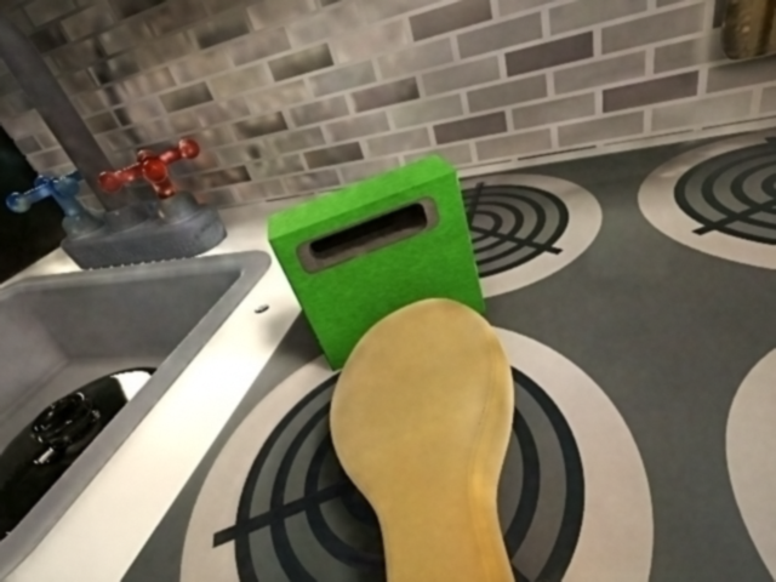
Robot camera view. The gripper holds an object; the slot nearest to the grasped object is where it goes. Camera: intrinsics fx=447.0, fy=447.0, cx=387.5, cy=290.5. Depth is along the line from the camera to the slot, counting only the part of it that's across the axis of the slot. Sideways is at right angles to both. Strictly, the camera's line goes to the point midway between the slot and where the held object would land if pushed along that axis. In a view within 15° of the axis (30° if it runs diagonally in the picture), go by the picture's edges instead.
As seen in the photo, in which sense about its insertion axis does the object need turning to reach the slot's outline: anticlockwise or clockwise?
clockwise
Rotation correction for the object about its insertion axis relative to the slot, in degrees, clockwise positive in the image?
+13
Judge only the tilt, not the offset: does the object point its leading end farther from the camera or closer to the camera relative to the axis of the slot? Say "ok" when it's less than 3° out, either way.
ok
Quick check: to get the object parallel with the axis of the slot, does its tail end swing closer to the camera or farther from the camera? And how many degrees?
Closer, 1°
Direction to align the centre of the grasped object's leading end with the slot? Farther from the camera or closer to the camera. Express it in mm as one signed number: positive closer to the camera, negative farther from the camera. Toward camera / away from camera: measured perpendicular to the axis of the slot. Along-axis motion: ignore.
17.9
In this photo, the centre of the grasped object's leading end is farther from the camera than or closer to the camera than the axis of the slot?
Farther
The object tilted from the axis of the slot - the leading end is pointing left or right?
Right
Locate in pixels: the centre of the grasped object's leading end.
(404, 312)
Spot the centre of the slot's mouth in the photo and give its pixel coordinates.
(369, 235)
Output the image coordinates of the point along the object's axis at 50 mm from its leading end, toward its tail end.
(431, 468)
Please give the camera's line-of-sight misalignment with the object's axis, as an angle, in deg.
38°
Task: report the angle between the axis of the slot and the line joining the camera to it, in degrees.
25°
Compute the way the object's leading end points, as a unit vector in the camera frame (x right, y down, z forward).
[-0.07, -0.56, 0.82]
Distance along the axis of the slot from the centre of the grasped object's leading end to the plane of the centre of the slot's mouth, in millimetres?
18.4 mm
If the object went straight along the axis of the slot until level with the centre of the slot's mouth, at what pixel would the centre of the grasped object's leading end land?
(389, 282)
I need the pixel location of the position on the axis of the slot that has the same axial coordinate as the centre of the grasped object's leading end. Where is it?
(382, 262)
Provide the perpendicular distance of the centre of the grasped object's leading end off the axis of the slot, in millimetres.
17.9 mm
